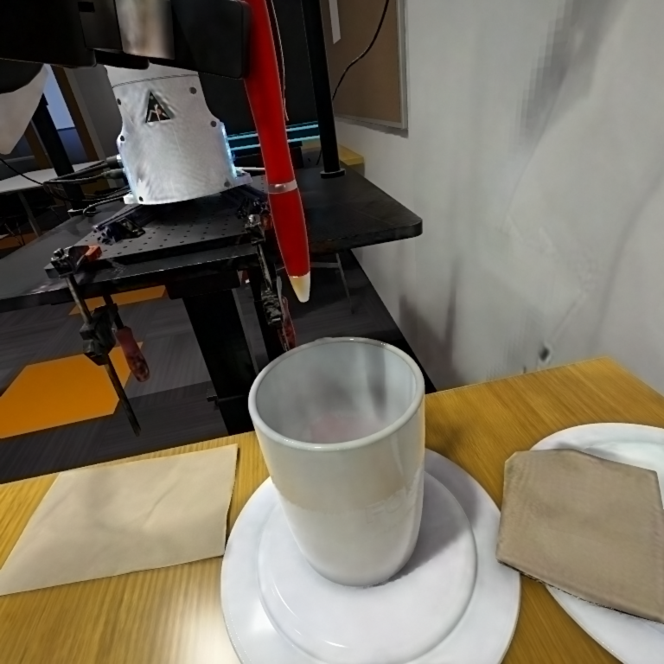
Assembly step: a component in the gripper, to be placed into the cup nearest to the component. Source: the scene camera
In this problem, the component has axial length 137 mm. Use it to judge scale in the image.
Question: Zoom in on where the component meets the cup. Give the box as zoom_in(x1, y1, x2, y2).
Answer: zoom_in(140, 170, 480, 510)
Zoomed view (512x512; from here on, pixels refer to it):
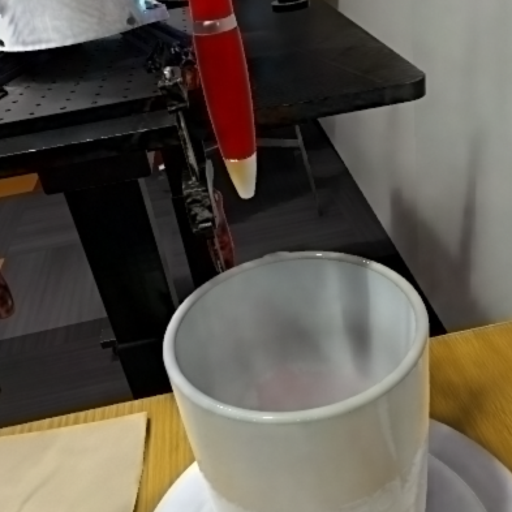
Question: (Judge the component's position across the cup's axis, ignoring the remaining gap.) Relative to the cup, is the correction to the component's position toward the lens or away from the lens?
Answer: Toward the lens
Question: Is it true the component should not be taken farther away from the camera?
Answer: Yes
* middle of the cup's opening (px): (293, 320)
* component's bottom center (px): (247, 196)
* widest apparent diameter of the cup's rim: 245 px
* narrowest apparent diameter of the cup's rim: 152 px
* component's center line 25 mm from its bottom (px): (233, 120)
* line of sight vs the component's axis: 64.3°
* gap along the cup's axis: 44.3 mm
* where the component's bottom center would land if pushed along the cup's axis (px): (267, 309)
